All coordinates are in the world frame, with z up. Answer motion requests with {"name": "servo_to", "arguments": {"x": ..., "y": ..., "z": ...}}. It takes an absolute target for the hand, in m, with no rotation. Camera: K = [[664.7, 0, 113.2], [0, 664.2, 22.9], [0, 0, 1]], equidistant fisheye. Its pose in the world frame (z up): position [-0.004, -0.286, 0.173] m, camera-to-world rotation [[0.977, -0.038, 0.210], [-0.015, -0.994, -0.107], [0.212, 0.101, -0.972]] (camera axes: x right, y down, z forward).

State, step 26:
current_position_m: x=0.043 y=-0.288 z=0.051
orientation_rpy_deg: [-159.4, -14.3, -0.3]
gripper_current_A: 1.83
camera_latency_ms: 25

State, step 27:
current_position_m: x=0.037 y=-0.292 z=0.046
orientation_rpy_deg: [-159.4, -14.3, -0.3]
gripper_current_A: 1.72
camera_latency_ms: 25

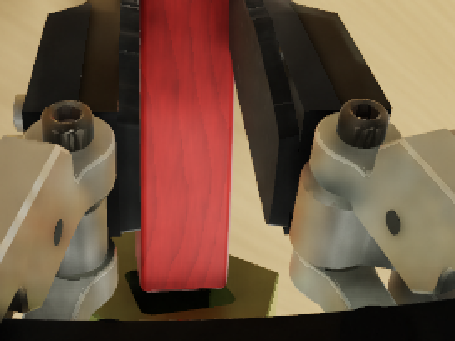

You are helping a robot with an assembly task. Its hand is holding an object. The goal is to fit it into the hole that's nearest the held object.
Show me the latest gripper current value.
1.72 A
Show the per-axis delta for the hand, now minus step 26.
x=-0.006 y=-0.004 z=-0.005
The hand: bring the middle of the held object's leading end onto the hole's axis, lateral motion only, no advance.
{"name": "servo_to", "arguments": {"x": 0.036, "y": -0.292, "z": 0.048}}
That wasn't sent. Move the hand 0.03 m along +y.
{"name": "servo_to", "arguments": {"x": 0.037, "y": -0.262, "z": 0.046}}
